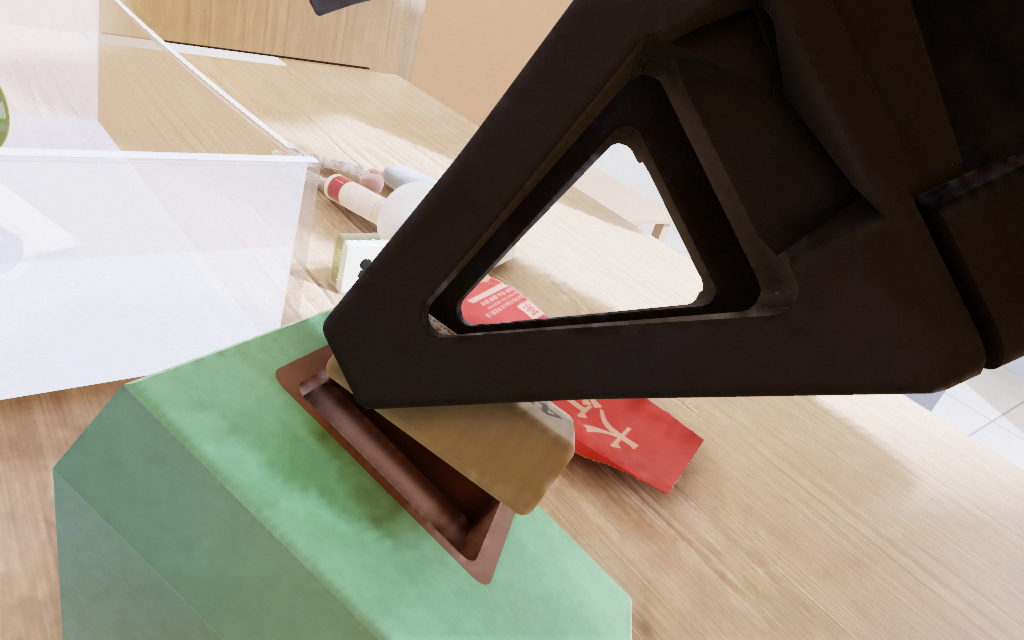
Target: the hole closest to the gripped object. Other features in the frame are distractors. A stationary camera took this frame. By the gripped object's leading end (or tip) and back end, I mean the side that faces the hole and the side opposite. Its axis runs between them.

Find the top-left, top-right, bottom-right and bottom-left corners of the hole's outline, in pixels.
x=293, y=386, x=355, y=351, x=502, y=497, x=473, y=566

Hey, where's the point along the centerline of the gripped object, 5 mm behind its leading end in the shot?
x=453, y=407

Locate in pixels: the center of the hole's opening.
x=408, y=447

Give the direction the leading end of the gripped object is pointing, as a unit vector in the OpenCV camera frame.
[-0.58, 0.81, 0.08]

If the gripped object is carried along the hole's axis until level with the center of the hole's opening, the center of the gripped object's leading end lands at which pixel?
x=408, y=458

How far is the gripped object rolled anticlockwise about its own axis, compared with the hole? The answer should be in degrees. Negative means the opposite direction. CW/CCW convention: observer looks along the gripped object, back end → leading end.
-1

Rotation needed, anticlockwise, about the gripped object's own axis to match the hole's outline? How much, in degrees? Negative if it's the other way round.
+1

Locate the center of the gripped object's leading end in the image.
x=436, y=430

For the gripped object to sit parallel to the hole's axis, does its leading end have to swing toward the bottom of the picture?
no

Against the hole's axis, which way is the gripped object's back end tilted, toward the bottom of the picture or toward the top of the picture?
up

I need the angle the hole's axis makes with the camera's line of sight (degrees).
63

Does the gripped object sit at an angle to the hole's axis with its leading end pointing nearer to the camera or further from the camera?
nearer

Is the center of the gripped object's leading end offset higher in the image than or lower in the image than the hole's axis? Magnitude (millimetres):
1 mm lower

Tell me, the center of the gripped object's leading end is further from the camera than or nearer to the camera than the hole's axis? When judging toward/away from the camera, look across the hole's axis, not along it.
nearer

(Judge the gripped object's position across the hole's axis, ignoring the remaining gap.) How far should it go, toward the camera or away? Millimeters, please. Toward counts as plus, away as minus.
-3 mm

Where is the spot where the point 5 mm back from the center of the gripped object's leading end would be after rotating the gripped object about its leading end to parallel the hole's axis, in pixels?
x=456, y=411

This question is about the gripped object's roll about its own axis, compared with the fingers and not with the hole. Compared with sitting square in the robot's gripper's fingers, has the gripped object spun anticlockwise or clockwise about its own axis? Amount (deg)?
0°

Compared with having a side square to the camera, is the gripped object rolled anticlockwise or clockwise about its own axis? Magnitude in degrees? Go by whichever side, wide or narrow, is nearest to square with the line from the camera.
2° clockwise
